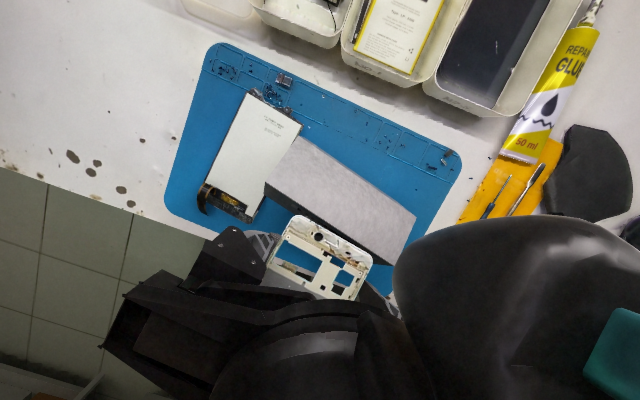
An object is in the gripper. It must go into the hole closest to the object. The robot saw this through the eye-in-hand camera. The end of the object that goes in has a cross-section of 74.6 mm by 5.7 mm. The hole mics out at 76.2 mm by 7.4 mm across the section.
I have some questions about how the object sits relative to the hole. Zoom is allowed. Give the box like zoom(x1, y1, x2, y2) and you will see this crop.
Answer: zoom(270, 170, 460, 360)
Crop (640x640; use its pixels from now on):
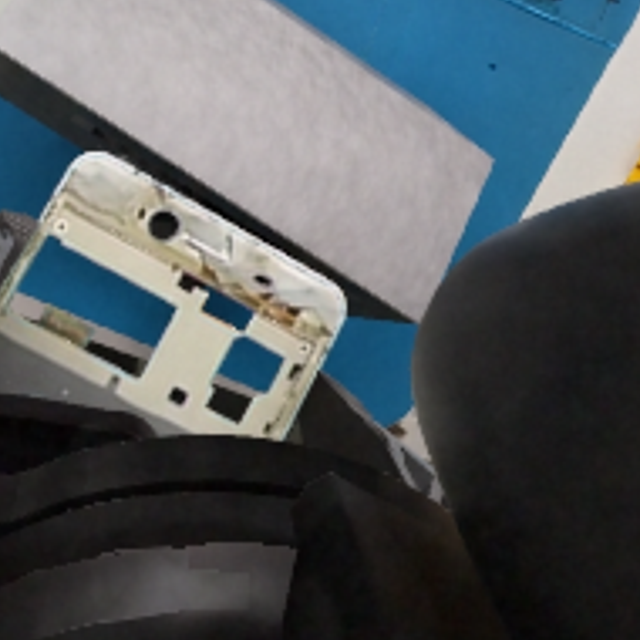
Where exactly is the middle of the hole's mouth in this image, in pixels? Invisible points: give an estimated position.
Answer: [217, 210]
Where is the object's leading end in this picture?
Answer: [222, 218]
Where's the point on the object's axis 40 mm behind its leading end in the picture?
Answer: [138, 373]
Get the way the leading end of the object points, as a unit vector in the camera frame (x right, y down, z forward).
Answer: [0.49, -0.86, 0.16]
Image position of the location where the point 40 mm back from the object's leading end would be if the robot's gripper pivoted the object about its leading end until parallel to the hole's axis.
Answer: [135, 374]
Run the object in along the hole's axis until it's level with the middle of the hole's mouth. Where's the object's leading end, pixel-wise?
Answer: [231, 201]
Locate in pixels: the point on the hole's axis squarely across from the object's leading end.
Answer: [208, 226]
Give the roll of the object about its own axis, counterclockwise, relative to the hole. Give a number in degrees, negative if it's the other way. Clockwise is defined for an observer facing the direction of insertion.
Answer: +0.7
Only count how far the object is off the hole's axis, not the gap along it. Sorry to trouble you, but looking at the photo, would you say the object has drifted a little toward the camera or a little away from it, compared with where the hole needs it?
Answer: toward
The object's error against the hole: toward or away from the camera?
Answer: Toward
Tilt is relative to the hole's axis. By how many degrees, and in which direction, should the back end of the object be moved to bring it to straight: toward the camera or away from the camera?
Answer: 9.0°, toward the camera
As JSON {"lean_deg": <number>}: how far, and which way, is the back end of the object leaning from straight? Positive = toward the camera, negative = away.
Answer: {"lean_deg": -9.0}
